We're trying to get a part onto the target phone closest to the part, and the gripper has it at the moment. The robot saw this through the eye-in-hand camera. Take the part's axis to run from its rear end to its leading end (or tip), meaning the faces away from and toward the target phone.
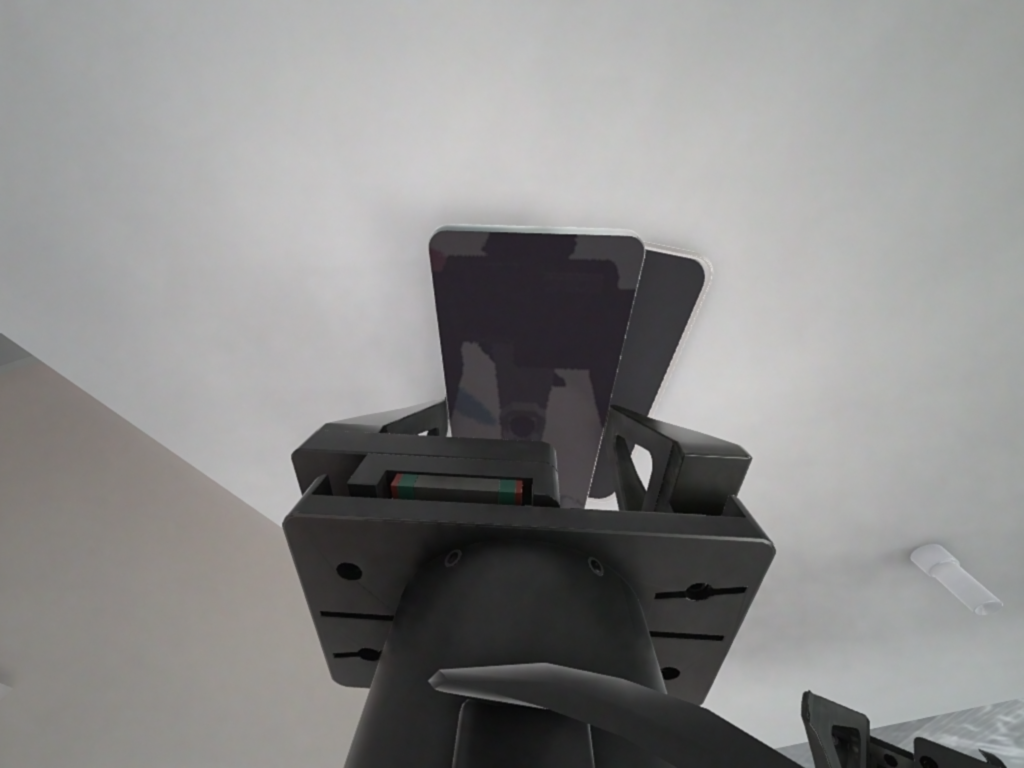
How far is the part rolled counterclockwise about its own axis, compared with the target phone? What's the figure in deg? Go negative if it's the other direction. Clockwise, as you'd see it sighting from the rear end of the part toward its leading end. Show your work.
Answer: Across its leading end, its midline runs from (451, 403) to (603, 410)
Matched to the target phone, that would run from (451, 394) to (600, 419)
So it's rolled about 9° counterclockwise
Answer: 9

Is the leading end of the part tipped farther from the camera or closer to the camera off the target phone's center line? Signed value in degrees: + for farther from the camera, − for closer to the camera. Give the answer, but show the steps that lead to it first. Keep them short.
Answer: Leading end at (526, 406)
10 mm back along its center line: (526, 420)
If it were straight, that would be at (526, 417)
The difference has a component of 3.0 px farther from the camera
At about 1.82 px/mm, that's 3.0 / 1.82 = 1.6 mm
Its rear end leans asin(1.6 / 10) = 9° that way, so its leading end points closer to the camera
Answer: -9

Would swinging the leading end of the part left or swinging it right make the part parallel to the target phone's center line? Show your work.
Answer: Leading end at (526, 406)
10 mm back along its center line: (526, 420)
If it were straight, that would be at (526, 417)
The difference has a component of 0.9 px left
At about 2.13 px/mm, that's 0.9 / 2.13 = 0.4 mm
Its rear end leans asin(0.4 / 10) = 2° that way, so its leading end points right
Answer: left

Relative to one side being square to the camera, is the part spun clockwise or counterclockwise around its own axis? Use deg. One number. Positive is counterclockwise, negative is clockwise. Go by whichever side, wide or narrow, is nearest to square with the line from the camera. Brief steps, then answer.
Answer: Across its leading end, its midline runs from (451, 403) to (603, 410)
Square to the camera, that would run from (451, 404) to (603, 408)
So it's rolled about 1° clockwise
Answer: -1

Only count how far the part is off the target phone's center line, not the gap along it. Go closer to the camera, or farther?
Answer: Farther.

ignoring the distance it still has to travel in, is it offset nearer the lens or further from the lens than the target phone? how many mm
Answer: nearer the lens, 6.8 mm

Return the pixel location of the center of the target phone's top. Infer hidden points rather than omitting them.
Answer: (589, 391)

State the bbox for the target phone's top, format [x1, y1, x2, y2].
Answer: [500, 229, 715, 502]

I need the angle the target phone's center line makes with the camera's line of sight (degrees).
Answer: 30°

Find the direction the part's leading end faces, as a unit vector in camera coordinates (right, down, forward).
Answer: [0.05, -0.60, 0.80]

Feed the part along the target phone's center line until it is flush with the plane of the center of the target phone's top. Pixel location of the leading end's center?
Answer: (526, 389)

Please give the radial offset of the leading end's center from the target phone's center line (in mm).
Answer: 33.4 mm
